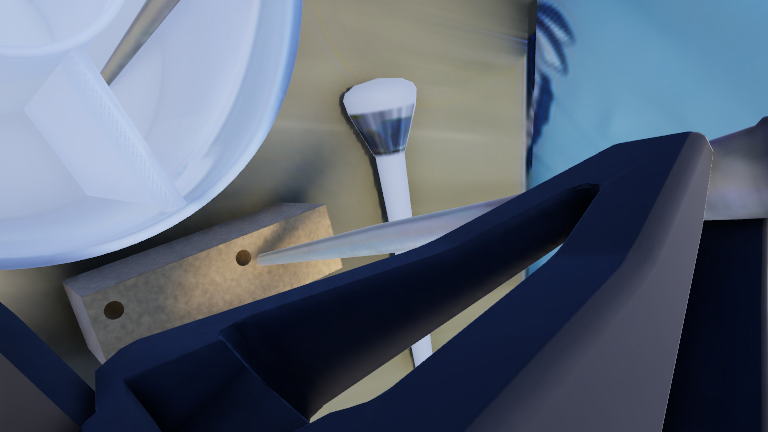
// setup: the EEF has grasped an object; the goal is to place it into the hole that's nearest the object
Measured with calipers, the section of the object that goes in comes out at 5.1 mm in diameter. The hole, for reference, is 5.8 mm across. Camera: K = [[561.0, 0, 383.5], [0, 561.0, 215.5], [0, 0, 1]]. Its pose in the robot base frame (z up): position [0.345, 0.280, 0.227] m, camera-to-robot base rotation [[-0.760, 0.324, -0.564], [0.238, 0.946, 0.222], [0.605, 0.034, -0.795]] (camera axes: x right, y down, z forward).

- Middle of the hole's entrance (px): (243, 257)
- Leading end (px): (260, 260)
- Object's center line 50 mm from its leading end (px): (334, 247)
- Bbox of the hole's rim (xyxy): [235, 249, 251, 266]
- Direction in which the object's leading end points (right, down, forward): [-0.58, 0.13, 0.80]
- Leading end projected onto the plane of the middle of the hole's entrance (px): (249, 257)

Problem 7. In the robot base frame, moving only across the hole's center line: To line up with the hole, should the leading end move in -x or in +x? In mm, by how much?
+x, 2.1 mm

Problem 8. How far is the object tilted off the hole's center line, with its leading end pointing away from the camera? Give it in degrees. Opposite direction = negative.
4

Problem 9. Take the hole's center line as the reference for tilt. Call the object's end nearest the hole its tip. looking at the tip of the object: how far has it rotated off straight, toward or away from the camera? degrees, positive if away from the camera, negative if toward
+4°

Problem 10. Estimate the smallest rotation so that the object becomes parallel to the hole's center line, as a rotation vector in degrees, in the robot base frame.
[-10, 2, 0]

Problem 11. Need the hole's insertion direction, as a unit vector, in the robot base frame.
[0.00, 0.00, -1.00]

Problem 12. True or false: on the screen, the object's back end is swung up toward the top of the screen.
True

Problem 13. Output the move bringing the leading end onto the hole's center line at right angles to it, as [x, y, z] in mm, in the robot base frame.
[2.1, -0.8, 0.0]

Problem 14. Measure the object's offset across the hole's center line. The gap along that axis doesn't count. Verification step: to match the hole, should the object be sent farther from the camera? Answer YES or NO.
NO

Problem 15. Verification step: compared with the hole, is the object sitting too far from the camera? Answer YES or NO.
YES
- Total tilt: 10°
